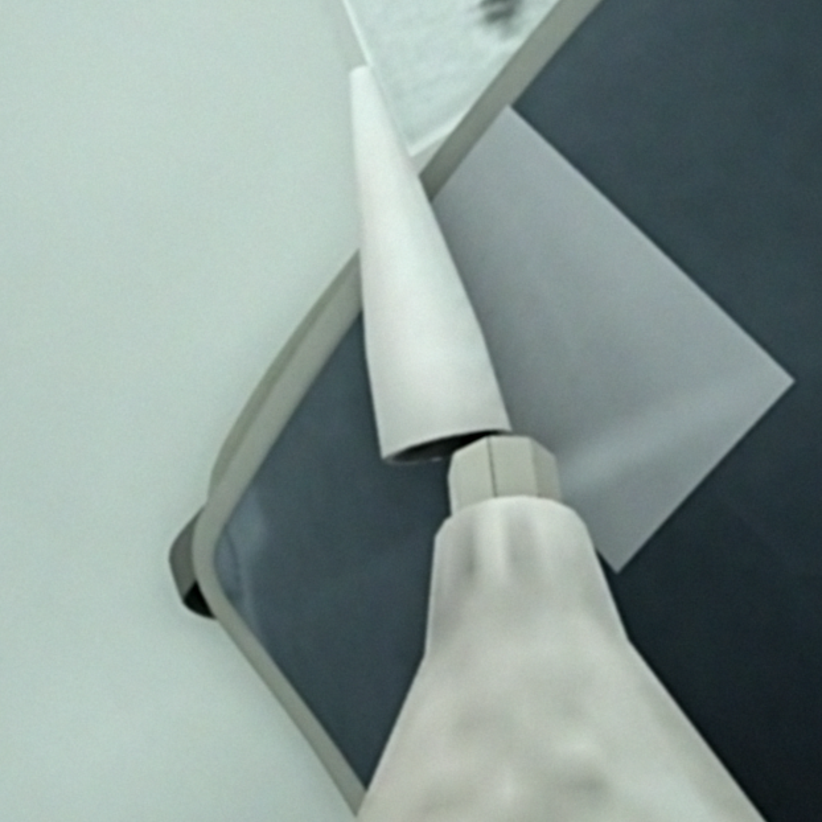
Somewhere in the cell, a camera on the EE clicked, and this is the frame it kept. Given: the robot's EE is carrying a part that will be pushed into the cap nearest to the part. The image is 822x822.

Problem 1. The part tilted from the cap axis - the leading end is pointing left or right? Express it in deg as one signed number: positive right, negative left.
6

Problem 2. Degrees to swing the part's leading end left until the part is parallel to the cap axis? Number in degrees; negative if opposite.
6

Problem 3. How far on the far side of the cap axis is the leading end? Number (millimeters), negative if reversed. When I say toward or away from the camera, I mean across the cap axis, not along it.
-7.7

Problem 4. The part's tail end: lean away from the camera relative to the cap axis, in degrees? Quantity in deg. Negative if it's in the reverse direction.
-26
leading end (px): (500, 466)
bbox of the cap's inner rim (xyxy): [391, 432, 502, 462]
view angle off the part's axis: 56°
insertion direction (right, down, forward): [-0.19, -0.90, 0.40]
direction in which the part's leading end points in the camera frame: [-0.02, -0.65, 0.76]
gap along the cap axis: 4.5 mm
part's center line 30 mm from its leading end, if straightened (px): (574, 766)
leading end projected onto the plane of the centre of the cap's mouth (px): (490, 426)
